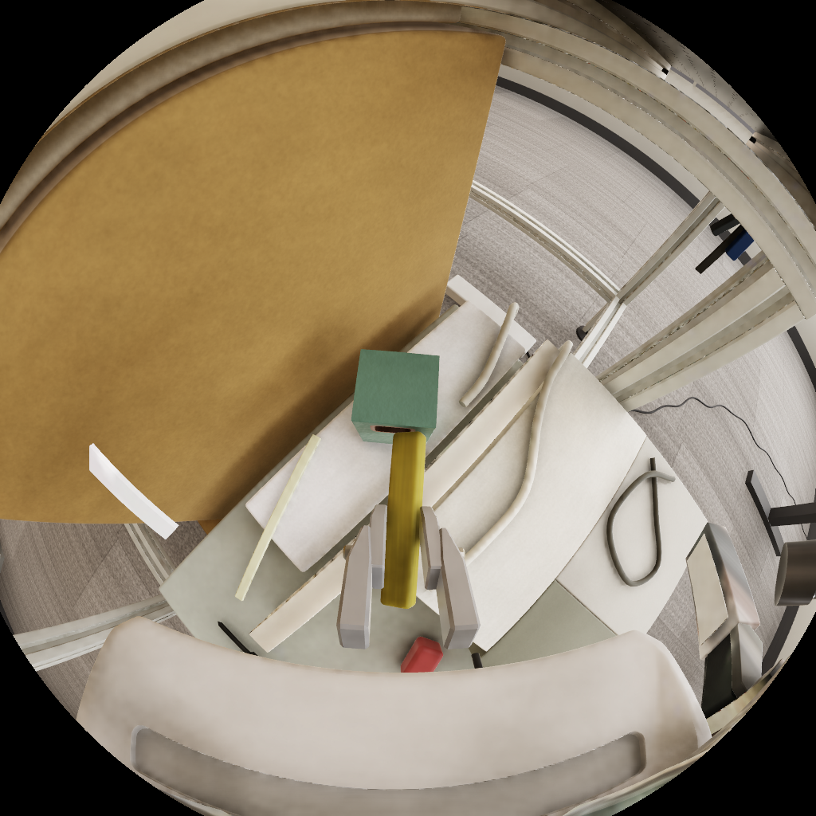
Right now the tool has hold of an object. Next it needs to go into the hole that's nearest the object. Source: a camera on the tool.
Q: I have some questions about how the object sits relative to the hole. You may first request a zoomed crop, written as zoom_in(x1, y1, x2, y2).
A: zoom_in(340, 420, 500, 580)
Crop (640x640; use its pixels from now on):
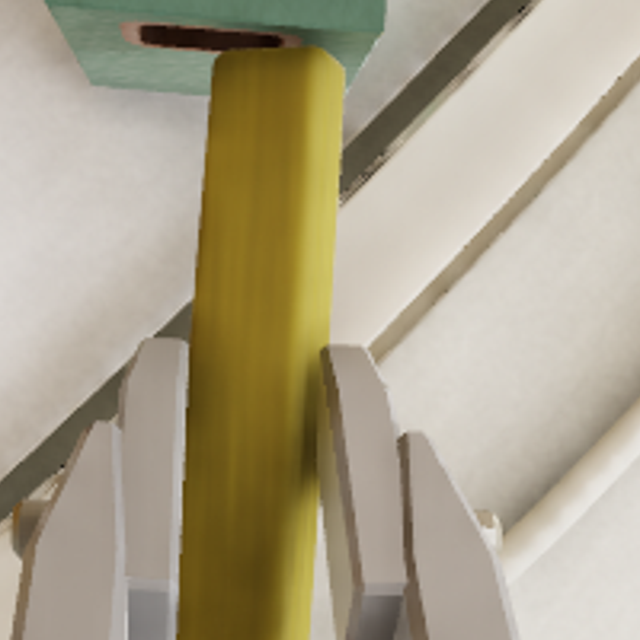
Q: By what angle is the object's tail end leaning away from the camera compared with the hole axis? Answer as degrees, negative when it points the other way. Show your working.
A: If it were straight, the object would be seen about 79° from end-on
It's seen about 74° from end-on
Its tail end leans 79 - 74 = 5° nearer to the camera, so its leading end points further from the camera
So: -5
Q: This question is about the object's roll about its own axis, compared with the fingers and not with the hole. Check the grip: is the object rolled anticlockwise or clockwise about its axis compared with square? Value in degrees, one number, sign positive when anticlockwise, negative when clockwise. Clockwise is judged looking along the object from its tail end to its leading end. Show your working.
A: Across its leading end, its midline runs from (226,56) to (335,51)
Square in the fingers, that would run from (220,48) to (338,59)
So it's rolled about 27° anticlockwise
So: 27
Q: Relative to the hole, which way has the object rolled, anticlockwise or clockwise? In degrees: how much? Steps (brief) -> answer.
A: Across its leading end, its midline runs from (226,56) to (335,51)
Matched to the hole, that would run from (220,49) to (338,58)
So it's rolled about 25° anticlockwise
So: anticlockwise, 25°
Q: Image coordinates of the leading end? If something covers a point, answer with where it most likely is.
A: (279,54)
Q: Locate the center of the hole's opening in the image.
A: (210,40)
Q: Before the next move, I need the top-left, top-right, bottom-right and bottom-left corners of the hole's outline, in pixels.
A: (134,22), (287,36), (281,56), (140,44)
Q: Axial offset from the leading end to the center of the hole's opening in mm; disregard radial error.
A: 2.0 mm
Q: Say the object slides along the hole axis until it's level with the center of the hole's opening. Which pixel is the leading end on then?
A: (280,41)
